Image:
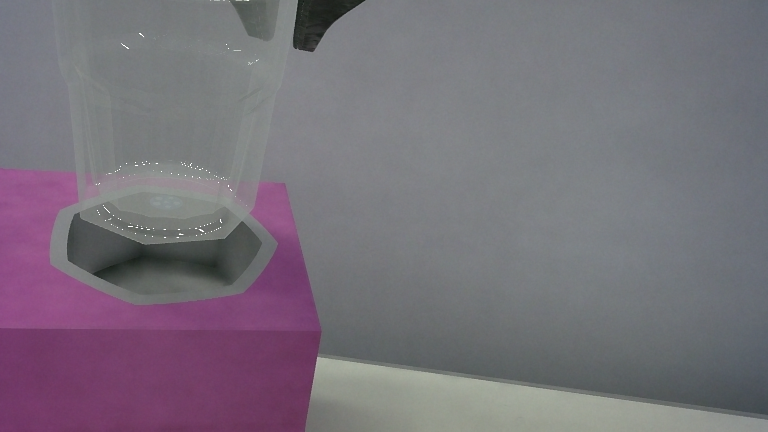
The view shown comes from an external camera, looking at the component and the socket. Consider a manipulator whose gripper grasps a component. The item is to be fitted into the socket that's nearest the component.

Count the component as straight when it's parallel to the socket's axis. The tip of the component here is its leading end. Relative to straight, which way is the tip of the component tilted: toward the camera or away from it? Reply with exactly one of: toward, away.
toward

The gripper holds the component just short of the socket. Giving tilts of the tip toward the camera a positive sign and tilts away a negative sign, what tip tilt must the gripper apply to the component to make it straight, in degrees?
-4°

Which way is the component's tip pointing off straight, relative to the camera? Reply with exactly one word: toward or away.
toward
